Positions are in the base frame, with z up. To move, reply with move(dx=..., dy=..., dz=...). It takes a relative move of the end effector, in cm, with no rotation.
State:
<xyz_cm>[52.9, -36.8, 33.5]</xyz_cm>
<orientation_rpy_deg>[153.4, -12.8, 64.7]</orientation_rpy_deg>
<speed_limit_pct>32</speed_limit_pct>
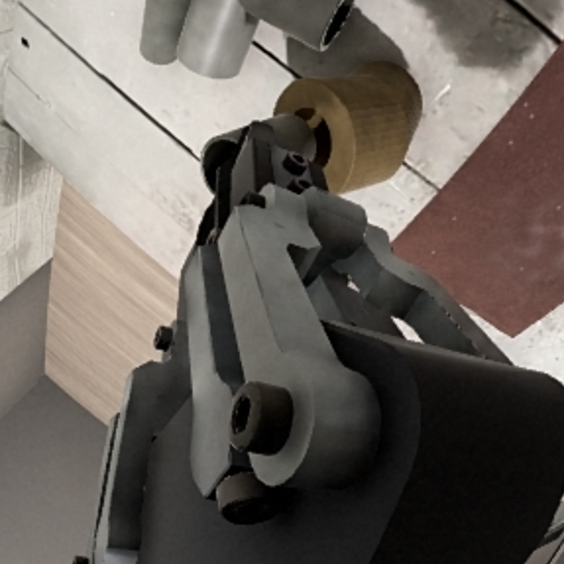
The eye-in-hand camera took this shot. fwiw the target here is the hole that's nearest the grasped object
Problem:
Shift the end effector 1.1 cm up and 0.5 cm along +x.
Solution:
move(dx=0.5, dy=0.0, dz=1.1)
